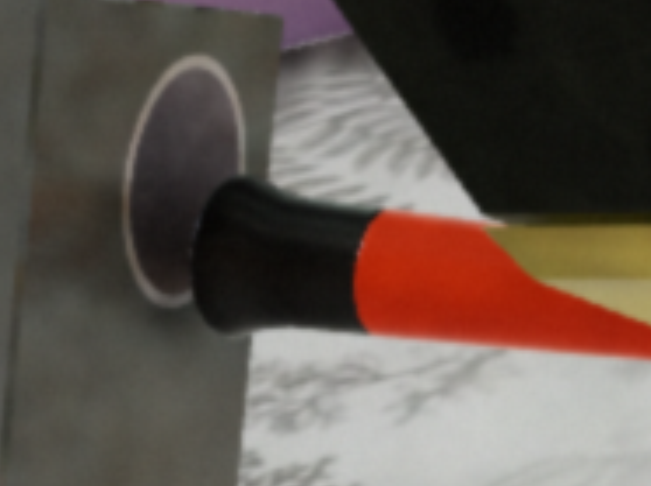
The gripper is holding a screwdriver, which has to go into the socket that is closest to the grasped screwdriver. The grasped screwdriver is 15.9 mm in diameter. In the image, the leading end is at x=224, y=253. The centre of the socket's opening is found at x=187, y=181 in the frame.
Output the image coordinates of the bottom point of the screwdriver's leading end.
x=214, y=335

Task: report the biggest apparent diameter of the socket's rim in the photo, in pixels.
229 px

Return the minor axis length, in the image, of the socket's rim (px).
106 px

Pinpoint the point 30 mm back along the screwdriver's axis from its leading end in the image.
x=511, y=287

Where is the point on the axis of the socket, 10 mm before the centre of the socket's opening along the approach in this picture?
x=284, y=195

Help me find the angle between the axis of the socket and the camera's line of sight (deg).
63°

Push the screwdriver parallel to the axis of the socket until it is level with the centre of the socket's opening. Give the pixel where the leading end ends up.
x=205, y=250

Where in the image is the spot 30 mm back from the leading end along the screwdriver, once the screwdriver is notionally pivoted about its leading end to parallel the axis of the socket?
x=517, y=298

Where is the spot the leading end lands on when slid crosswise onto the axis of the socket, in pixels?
x=207, y=184

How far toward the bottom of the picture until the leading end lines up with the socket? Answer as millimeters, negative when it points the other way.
-6.3

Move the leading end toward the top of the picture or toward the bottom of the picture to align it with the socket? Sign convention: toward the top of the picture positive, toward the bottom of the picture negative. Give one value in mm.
+6.3

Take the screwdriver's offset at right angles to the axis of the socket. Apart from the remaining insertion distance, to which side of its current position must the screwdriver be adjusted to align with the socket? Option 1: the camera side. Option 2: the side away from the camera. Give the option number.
1

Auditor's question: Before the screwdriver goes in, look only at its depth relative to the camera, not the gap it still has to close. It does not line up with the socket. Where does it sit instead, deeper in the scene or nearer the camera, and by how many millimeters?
Deeper in the scene, 5.7 mm

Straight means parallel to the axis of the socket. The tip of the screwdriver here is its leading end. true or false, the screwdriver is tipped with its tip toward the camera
false

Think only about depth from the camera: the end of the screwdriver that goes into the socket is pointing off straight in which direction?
Away from the camera

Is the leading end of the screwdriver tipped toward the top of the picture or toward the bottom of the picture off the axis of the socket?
Down

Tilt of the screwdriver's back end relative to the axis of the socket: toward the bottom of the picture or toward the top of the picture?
Up
